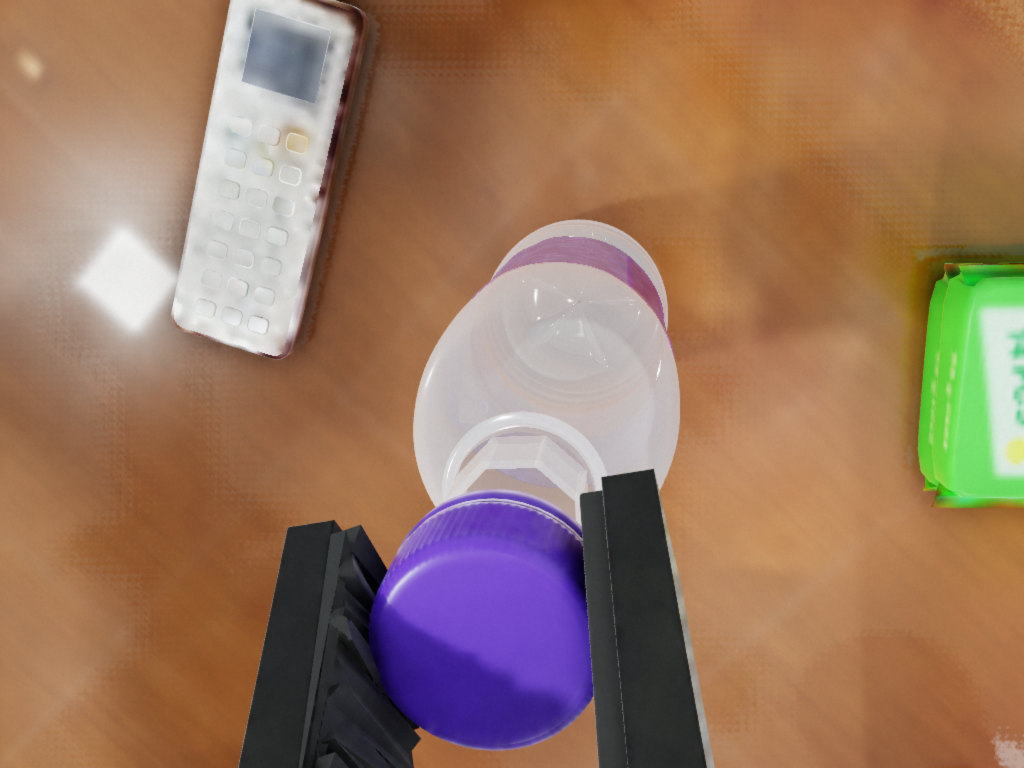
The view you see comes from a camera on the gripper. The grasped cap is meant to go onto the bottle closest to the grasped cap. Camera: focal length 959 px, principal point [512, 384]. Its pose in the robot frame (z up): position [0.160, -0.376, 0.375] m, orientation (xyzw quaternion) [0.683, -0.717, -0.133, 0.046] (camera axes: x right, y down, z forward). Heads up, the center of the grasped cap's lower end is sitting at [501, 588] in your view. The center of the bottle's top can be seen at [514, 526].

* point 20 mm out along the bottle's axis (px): [499, 580]
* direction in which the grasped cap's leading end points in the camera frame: [0.12, -0.27, 0.96]
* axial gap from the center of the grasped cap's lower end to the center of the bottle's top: 27.6 mm
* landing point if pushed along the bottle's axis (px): [522, 512]
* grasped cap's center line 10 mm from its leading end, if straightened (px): [491, 623]
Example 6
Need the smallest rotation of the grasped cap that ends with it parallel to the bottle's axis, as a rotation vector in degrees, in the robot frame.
[0, 1, 0]
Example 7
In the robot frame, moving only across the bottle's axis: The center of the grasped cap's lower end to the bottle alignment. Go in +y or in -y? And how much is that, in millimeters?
1.4 mm +y
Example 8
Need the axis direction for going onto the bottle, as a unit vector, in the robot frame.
[0.00, 0.00, -1.00]
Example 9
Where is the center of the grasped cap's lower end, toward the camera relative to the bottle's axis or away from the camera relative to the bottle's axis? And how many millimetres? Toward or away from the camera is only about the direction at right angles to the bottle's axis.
2.8 mm toward
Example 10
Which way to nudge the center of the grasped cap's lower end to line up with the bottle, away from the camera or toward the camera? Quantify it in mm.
2.8 mm away
